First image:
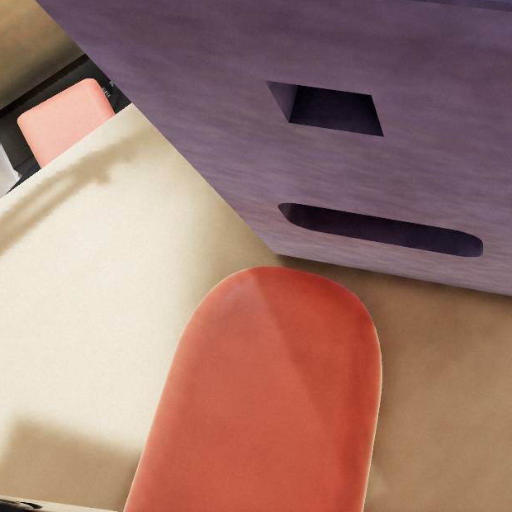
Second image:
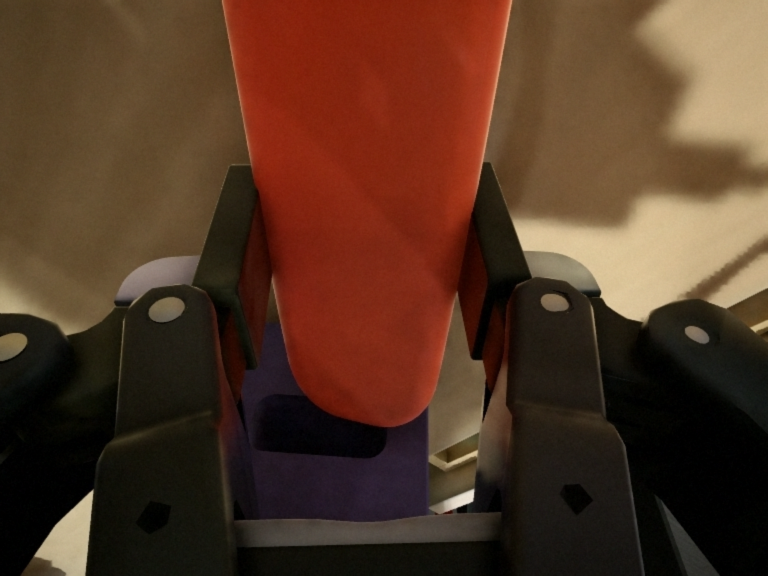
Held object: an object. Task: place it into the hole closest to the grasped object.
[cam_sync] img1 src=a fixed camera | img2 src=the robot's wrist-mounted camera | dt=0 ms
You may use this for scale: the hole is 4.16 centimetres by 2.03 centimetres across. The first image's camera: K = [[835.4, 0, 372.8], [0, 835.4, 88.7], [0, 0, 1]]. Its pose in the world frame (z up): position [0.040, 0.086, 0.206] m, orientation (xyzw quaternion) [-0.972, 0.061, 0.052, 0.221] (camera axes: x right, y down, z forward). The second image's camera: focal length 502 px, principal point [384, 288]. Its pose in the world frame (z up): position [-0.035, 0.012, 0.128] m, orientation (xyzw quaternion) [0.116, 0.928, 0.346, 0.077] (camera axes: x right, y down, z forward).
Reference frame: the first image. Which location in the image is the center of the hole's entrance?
[380, 230]
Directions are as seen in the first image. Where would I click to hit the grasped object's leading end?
[301, 276]
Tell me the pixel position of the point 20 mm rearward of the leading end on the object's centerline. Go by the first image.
[276, 378]
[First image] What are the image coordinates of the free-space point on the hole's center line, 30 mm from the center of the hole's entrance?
[348, 384]
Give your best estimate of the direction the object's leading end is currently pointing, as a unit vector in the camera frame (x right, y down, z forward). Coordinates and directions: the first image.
[0.20, -0.89, 0.40]
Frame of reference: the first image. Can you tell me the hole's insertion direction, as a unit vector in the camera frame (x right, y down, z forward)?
[0.20, -0.90, 0.39]
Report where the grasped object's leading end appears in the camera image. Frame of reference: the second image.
[366, 401]
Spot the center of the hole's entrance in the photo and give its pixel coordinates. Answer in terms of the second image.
[319, 424]
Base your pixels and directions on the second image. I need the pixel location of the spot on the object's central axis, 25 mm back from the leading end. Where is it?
[366, 343]
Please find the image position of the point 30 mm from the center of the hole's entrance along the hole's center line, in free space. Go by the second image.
[312, 360]
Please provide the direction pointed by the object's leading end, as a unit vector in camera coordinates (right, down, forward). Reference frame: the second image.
[-0.03, 0.74, 0.67]
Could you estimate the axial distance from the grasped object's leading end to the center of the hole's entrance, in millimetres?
11.6
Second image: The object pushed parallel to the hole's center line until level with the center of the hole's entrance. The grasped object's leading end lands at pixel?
[365, 423]
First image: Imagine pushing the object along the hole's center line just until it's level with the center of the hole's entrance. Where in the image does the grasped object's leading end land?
[314, 221]
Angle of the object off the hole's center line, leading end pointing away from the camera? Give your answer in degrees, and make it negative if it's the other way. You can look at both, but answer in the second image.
0
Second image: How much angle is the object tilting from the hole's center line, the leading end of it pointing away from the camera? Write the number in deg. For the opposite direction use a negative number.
0
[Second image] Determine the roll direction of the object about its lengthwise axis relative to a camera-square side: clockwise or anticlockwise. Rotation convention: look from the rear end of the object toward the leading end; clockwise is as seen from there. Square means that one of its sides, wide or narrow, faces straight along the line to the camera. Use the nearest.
Clockwise
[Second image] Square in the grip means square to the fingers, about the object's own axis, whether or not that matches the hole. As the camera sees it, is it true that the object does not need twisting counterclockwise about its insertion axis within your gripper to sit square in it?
No
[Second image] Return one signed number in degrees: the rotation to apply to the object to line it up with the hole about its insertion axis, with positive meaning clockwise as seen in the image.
-11
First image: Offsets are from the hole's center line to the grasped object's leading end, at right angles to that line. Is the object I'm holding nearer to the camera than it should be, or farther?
It's farther than it should be.
